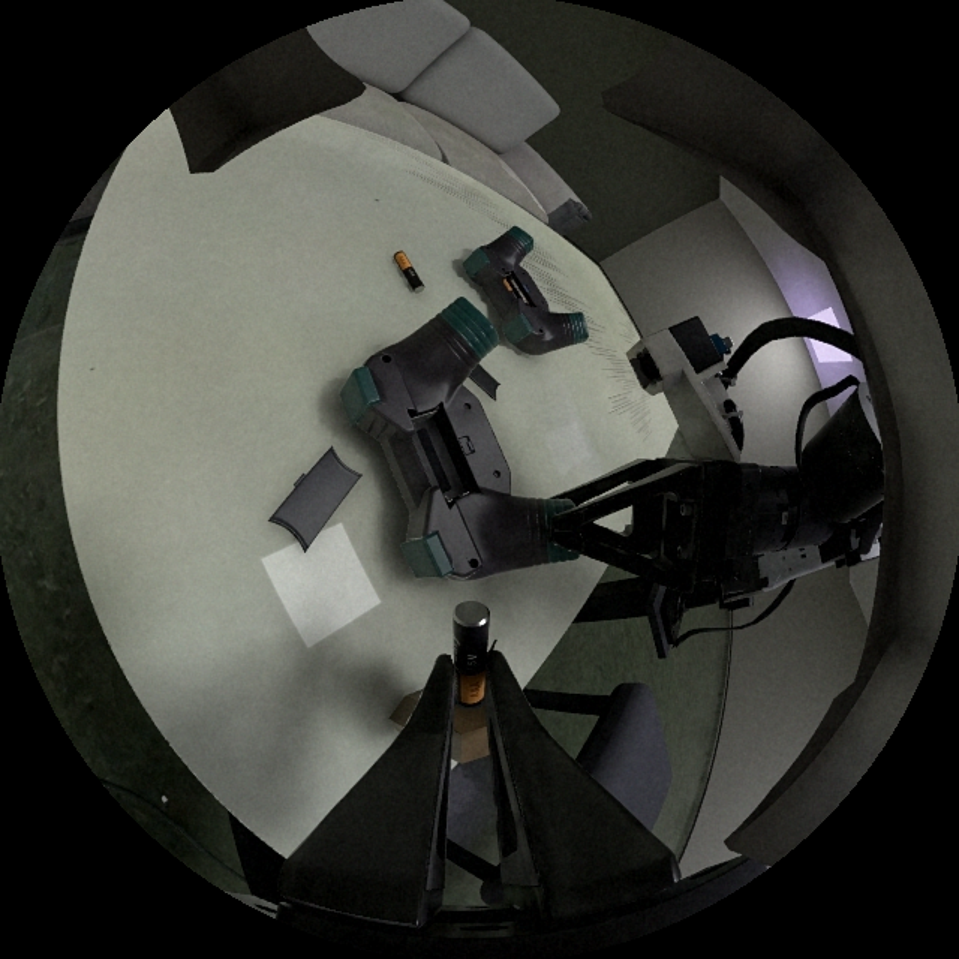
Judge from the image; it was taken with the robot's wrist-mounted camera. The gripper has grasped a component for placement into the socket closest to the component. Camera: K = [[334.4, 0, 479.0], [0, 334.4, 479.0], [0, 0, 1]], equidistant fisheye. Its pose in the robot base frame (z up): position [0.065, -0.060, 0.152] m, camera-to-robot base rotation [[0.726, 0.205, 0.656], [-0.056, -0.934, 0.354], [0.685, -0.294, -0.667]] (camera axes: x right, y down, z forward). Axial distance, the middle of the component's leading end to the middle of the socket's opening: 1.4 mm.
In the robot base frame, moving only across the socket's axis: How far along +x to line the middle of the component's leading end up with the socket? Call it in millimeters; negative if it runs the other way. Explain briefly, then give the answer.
Move right ≈ 0.0 mm, along [0.74, -0.09, 0.67]
Move to the far side ≈ 1.6 mm, along [0.54, 0.67, -0.50]
x: 0.0 × 0.74 + 1.6 × 0.54 = 0.9 mm
=> 0.9
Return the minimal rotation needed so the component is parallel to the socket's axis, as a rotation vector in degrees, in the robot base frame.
[0, 0, 0]
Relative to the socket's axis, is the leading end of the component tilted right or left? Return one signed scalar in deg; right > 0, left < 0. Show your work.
Leading end at (469, 696)
30 mm back along its center line: (470, 645)
If it were straight, that would be at (471, 645)
The difference has a component of 1.0 px left
At about 3.44 px/mm, that's 1.0 / 3.44 = 0.3 mm
Its rear end leans asin(0.3 / 30) = 1° that way, so its leading end points right
=> 1
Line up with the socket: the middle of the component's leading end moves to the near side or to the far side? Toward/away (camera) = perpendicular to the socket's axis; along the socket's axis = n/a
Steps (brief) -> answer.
Leading end at (469, 696), socket at (469, 695)
Gap along the axis ≈ 1.4 mm
Pushed straight in, it lands at (469, 698)
Its miss has a component of 3.6 px to the near side
Scale that way ≈ 2.24 px/mm
Offset = 3.6 / 2.24 = 1.6 mm
=> far side
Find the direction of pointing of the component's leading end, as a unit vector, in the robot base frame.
[0.41, -0.73, -0.54]
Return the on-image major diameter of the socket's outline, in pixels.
30 px
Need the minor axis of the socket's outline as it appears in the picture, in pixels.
24 px
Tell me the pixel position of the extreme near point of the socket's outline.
(469, 707)
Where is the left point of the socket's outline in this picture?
(454, 694)
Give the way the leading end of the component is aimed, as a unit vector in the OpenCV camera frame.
[-0.03, 0.93, 0.37]
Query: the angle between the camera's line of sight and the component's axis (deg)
31 degrees
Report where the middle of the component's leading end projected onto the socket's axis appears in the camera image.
(469, 693)
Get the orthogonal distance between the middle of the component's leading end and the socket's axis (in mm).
1.6 mm
